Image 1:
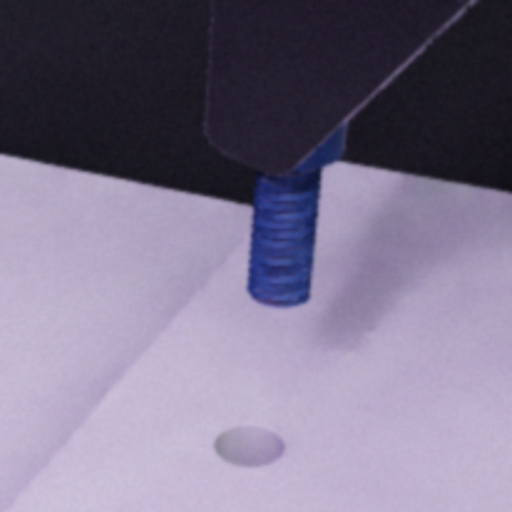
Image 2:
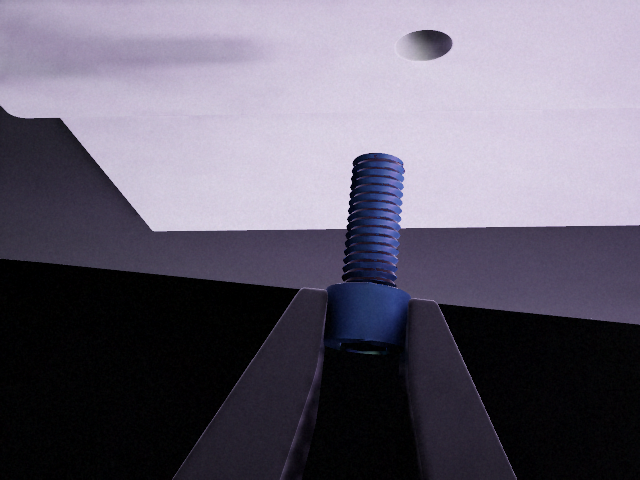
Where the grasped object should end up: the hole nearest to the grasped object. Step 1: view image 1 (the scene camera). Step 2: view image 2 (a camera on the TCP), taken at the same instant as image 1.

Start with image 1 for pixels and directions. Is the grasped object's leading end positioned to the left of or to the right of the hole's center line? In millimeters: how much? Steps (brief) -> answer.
Leading end at (277, 293), hole at (249, 445)
Gap along the axis ≈ 19.8 mm
Pushed straight in, it lands at (272, 413)
Its miss has a component of 21.8 px to the right
Scale that way ≈ 7.73 px/mm
Offset = 21.8 / 7.73 = 2.8 mm
Answer: 2.8 mm right
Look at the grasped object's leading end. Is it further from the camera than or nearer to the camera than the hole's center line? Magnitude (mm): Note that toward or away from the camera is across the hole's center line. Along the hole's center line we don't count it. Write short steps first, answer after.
Image 1: leading end at (277, 293), hole at (249, 445)
Image 2: leading end at (378, 163), hole at (423, 46)
Let g be the gap along the axis, d the offset away from image 1's camera, and s the offset to the right in image 1
s ≈ 2.8 mm
In image 1 it looks 19.9 mm out along the axis: 0.78 g + 0.63 d = 19.9
In image 2 it looks -7.6 mm across the axis (right is positive): -0.97 d - 0.25 s = -7.6
Solving: g = 19.8 mm, d = 7.1 mm
Answer: 7.1 mm further
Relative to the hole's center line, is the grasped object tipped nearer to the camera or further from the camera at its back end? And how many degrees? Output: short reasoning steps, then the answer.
If it were straight, the grasped object would be seen about 56° from end-on
It's seen about 62° from end-on
Its back end leans 62 - 56 = 6° further from the camera, so its leading end points nearer to the camera
Answer: 6° further
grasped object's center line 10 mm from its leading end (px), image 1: (284, 224)
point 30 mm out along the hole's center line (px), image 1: (256, 256)
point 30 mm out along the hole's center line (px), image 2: (433, 226)
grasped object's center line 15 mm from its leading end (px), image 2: (370, 259)
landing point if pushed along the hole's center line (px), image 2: (375, 48)
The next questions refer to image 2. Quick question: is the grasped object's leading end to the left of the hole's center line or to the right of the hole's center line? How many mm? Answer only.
7.6 mm left
